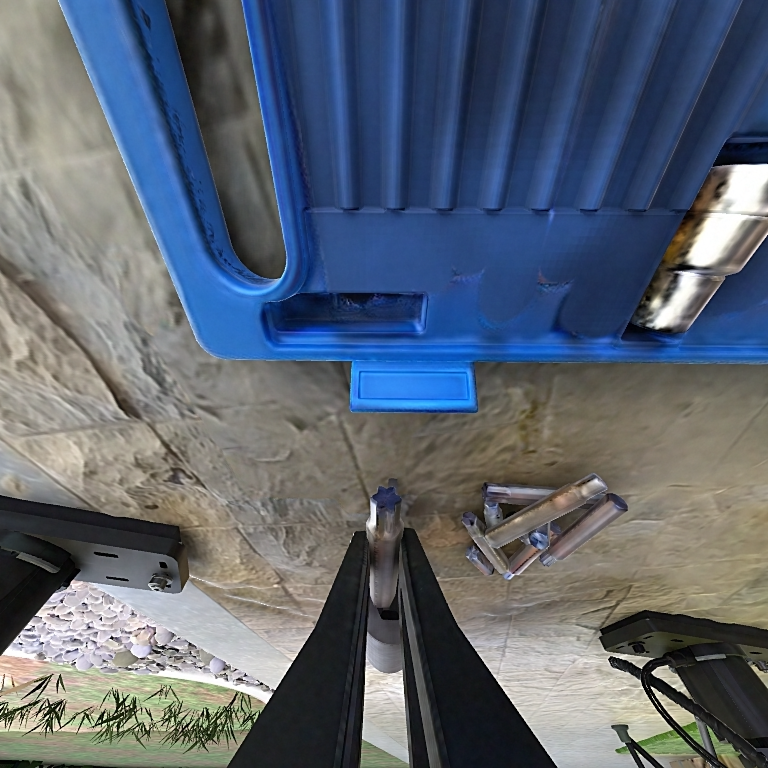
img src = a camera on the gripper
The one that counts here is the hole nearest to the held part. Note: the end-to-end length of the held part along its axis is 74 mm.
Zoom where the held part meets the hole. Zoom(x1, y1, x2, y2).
zoom(360, 540, 470, 650)
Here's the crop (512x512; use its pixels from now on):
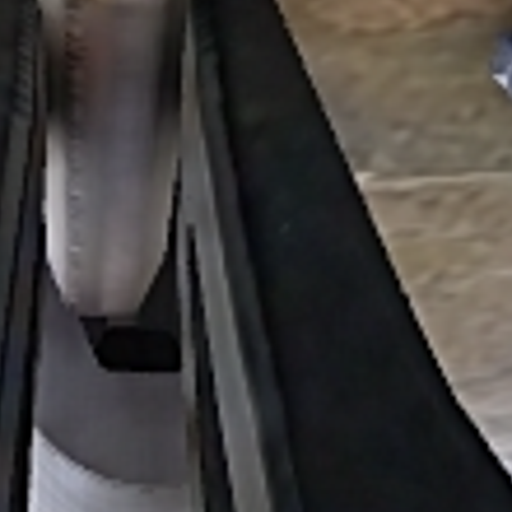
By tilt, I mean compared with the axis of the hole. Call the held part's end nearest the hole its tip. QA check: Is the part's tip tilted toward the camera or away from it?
The tip is tilted 3° away from the camera.
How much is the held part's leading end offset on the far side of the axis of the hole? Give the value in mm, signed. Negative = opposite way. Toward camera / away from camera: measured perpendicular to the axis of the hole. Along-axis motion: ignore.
2
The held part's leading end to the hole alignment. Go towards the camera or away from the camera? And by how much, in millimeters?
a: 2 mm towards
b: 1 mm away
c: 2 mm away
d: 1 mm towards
a
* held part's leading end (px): (104, 252)
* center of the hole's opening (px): (142, 285)
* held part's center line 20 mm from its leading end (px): (107, 169)
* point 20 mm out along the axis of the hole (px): (146, 188)
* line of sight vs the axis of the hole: 18°
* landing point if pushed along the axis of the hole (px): (104, 258)
